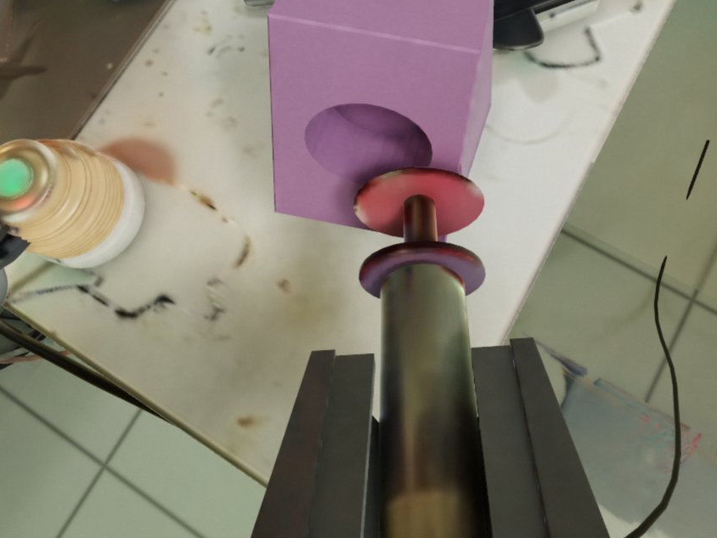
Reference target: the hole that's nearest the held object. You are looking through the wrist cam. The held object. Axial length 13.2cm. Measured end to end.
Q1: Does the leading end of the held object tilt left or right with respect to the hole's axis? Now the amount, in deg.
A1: Left, 11.8 degrees

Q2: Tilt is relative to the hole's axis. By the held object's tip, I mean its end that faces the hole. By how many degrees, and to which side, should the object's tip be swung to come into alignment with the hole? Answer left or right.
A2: 11.8 degrees, right

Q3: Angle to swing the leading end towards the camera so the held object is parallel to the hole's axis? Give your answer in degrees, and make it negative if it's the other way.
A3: -1.4

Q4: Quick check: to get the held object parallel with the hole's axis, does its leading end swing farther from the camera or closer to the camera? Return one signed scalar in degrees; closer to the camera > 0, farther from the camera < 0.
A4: -1.4

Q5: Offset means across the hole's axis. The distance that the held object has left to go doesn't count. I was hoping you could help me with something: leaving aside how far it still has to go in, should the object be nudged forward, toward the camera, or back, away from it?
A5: forward

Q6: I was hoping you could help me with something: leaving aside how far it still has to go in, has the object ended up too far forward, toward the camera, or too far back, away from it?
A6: back

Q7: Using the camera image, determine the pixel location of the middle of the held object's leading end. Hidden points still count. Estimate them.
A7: [418, 198]

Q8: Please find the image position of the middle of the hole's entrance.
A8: [367, 146]

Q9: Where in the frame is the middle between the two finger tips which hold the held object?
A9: [426, 400]

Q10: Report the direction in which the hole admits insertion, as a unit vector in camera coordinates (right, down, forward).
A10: [0.16, -0.61, 0.78]

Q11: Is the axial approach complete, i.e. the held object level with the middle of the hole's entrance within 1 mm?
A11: No

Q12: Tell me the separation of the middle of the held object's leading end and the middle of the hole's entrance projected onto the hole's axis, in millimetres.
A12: 9 mm

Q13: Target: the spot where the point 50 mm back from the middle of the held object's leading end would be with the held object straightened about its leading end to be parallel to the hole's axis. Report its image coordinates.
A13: [379, 362]

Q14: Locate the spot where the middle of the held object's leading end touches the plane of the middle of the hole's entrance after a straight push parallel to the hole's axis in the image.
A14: [424, 176]
